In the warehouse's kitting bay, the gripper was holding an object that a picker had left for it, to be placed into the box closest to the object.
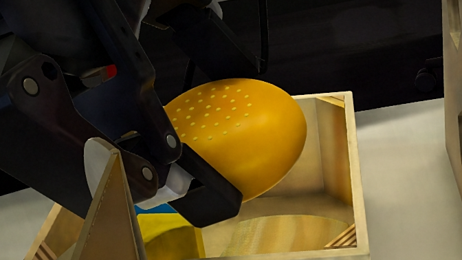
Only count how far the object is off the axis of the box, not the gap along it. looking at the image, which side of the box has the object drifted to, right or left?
right
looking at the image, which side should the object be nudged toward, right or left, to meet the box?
left
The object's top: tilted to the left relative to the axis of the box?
yes
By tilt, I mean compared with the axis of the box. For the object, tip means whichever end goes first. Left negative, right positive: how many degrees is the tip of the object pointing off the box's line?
8°
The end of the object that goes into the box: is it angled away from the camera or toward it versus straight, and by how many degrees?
Away from the camera, 10°
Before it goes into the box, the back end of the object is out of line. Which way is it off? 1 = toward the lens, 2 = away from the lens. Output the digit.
1
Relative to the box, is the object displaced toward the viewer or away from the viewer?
Toward the viewer
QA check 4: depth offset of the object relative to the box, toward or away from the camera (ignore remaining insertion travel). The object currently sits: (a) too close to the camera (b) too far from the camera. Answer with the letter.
a
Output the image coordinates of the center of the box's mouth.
[211, 168]
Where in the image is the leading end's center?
[224, 149]
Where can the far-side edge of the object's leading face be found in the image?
[214, 102]
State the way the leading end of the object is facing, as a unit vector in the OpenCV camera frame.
[0.20, 0.80, 0.57]
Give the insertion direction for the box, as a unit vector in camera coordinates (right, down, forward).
[0.10, 0.91, 0.40]
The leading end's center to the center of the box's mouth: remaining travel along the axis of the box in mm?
16.2 mm
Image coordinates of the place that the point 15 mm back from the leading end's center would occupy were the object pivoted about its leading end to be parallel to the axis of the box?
[219, 118]
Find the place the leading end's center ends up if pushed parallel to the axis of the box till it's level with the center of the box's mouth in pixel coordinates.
[230, 182]
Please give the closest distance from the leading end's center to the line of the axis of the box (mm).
15.8
